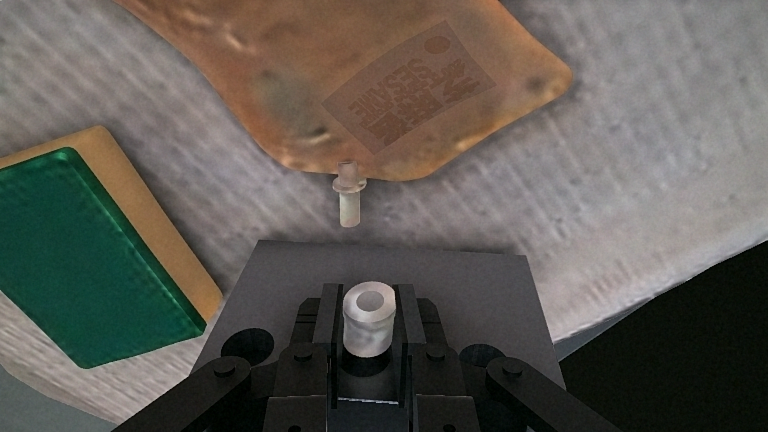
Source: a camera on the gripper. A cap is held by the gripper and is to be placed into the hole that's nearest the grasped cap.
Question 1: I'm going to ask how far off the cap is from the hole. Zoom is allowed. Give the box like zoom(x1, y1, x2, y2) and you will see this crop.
zoom(290, 260, 430, 400)
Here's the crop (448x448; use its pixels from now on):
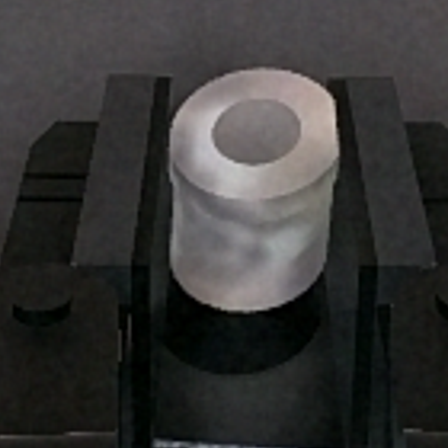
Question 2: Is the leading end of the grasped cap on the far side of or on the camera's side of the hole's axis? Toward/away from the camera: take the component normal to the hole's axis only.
camera's side
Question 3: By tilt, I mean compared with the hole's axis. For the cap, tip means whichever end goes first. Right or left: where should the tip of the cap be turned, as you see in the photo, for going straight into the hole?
right
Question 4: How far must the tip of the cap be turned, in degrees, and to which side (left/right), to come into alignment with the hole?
3 degrees, right
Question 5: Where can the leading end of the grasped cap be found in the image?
(245, 257)
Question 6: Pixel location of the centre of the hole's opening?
(237, 305)
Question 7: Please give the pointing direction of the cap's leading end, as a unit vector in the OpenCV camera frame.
[-0.07, 0.83, 0.55]
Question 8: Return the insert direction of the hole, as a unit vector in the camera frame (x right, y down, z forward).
[-0.02, 0.85, 0.53]
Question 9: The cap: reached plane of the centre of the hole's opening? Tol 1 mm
no
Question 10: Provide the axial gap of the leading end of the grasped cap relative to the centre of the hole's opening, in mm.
8.1
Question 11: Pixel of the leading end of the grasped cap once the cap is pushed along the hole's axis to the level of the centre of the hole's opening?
(244, 310)
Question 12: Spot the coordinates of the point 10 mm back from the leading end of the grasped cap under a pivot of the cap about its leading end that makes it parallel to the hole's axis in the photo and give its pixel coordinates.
(245, 188)
